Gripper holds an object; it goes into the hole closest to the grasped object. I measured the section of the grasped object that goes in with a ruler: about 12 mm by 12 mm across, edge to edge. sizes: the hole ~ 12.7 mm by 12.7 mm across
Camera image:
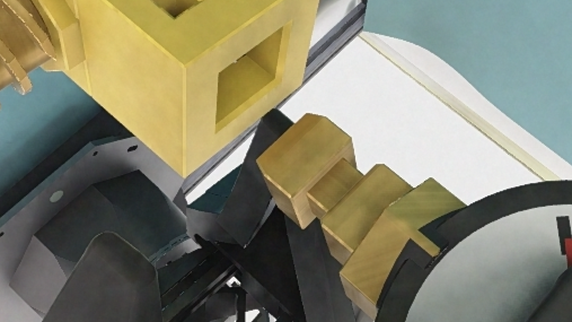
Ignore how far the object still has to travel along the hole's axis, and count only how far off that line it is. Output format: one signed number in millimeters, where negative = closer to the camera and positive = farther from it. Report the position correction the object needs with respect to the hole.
-5

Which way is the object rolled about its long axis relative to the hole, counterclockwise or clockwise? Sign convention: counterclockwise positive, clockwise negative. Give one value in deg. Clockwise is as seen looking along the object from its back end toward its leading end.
15

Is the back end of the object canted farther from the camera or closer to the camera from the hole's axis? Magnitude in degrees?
Closer, 7°

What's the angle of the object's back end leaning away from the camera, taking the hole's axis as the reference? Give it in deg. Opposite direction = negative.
-7
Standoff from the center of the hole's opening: 9 mm
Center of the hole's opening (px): (252, 77)
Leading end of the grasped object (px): (286, 151)
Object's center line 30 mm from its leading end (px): (444, 285)
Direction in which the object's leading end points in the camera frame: [-0.73, -0.60, 0.33]
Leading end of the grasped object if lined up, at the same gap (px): (300, 117)
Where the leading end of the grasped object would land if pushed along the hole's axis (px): (241, 112)
